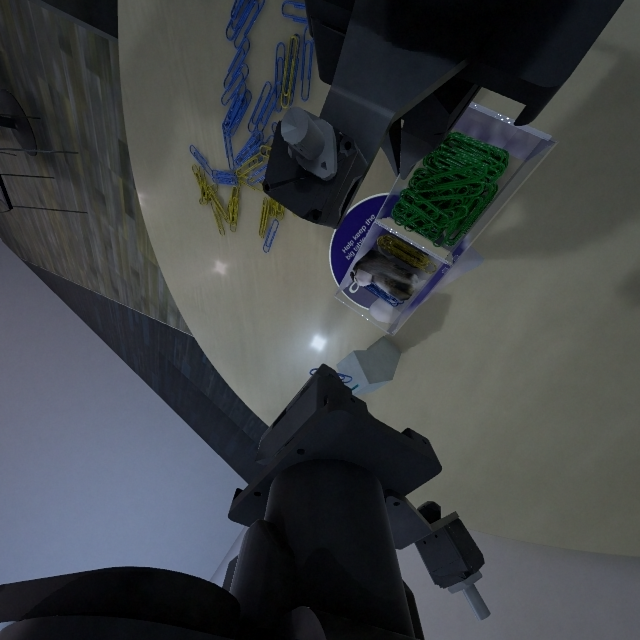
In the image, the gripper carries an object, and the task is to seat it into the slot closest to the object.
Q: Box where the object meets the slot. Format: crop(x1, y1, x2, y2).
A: crop(300, 330, 400, 430)
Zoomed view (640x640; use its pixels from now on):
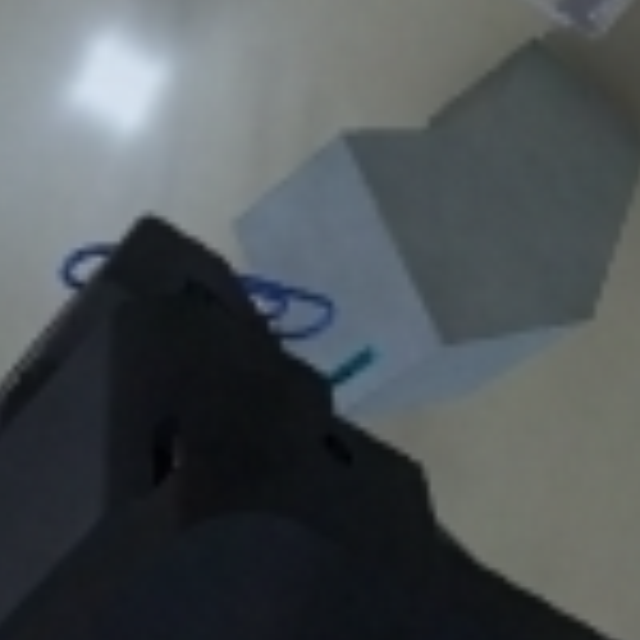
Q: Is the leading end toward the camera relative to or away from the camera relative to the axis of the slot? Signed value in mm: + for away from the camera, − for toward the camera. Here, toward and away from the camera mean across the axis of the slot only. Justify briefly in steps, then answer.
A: Leading end at x=326, y=325, slot at x=350, y=368
Gap along the axis ≈ 8.7 mm
Pushed straight in, it lands at x=363, y=319
Its miss has a component of 22.6 px toward the camera
Scale that way ≈ 4.65 px/mm
Offset = 22.6 / 4.65 = 4.9 mm
So: -4.9
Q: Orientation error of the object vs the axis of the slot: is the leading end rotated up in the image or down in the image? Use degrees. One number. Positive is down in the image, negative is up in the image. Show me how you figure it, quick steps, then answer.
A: Leading end at x=326, y=325
50 mm back along its center line: x=71, y=258
If it were straight, that would be at x=70, y=362
The difference has a component of 102.6 px up in the image
At about 7.65 px/mm, that's 102.6 / 7.65 = 13.4 mm
Its rear end leans asin(13.4 / 50) = 16° that way, so its leading end points down in the image
So: 16
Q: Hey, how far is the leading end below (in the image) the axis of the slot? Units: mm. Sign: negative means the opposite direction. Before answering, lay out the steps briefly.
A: Leading end at x=326, y=325, slot at x=350, y=368
Gap along the axis ≈ 8.7 mm
Pushed straight in, it lands at x=363, y=319
Its miss has a component of 46.2 px up in the image
Scale that way ≈ 6.55 px/mm
Offset = 46.2 / 6.55 = 7.1 mm
So: -7.1
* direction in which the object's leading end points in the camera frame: [0.77, 0.33, 0.55]
